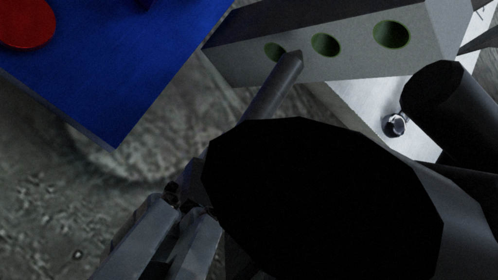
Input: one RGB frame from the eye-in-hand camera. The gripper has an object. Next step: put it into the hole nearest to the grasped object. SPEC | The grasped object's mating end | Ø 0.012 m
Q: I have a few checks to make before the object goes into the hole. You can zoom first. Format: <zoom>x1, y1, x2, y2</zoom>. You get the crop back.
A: <zoom>190, 0, 370, 180</zoom>
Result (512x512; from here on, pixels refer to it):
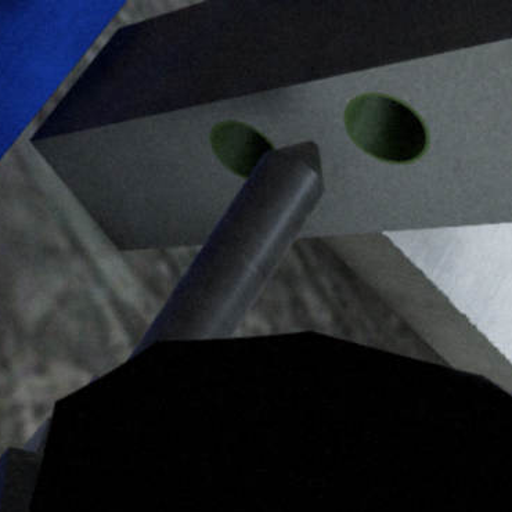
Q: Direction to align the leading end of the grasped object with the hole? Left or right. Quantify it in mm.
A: right, 9.2 mm
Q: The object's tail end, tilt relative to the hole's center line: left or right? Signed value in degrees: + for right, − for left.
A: -1
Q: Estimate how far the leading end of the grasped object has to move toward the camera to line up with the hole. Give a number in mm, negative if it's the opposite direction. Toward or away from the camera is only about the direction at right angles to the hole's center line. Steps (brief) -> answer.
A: Leading end at (313, 144), hole at (386, 129)
Gap along the axis ≈ 13.0 mm
Pushed straight in, it lands at (346, 92)
Its miss has a component of 10.7 px toward the camera
Scale that way ≈ 4.05 px/mm
Offset = 10.7 / 4.05 = 2.6 mm
Final answer: -2.6
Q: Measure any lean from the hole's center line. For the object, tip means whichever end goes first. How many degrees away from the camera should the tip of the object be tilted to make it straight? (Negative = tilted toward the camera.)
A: 13°
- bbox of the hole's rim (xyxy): [347, 96, 426, 161]
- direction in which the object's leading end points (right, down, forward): [0.54, -0.83, 0.17]
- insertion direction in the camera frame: [0.49, -0.78, 0.39]
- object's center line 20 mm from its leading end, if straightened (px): (258, 230)
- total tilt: 13 degrees
